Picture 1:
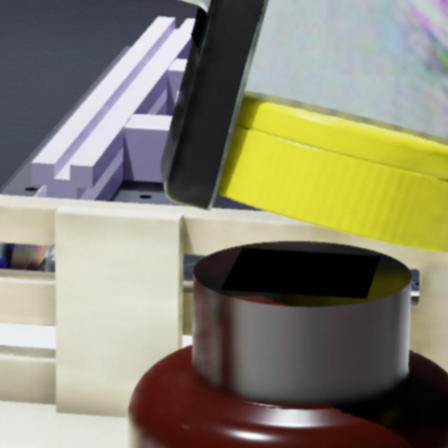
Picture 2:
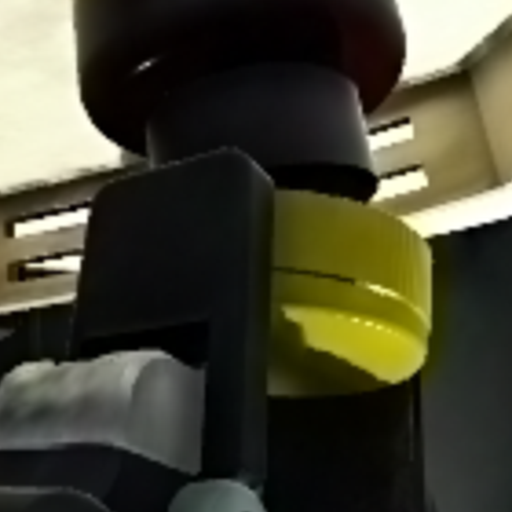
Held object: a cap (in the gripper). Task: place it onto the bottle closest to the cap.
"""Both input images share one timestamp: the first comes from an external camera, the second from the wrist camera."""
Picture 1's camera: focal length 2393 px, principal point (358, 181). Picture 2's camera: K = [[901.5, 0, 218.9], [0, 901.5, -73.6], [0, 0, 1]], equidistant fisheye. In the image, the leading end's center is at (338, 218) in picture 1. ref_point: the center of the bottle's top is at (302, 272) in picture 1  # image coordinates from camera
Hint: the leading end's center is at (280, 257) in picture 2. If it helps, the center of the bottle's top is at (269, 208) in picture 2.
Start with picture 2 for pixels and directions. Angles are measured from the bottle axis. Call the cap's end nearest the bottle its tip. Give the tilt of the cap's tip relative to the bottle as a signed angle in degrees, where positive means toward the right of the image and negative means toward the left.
+14°

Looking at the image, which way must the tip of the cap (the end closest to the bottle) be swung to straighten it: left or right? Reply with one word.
left

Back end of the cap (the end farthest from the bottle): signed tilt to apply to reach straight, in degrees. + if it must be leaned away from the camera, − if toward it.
9°

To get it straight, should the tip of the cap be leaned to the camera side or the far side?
Lean it 9° to the camera side.

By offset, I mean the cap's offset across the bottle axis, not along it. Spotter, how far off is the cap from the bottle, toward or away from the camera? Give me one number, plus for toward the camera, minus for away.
+5.3 mm
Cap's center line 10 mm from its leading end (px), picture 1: (354, 151)
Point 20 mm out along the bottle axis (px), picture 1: (305, 140)
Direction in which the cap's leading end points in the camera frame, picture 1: [-0.25, 0.97, 0.07]
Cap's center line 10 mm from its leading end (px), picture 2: (273, 326)
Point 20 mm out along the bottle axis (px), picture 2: (294, 343)
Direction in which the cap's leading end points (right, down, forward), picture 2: [0.12, -0.71, 0.69]
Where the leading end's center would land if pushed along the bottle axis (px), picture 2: (268, 195)
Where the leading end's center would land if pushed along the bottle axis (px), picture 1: (336, 277)
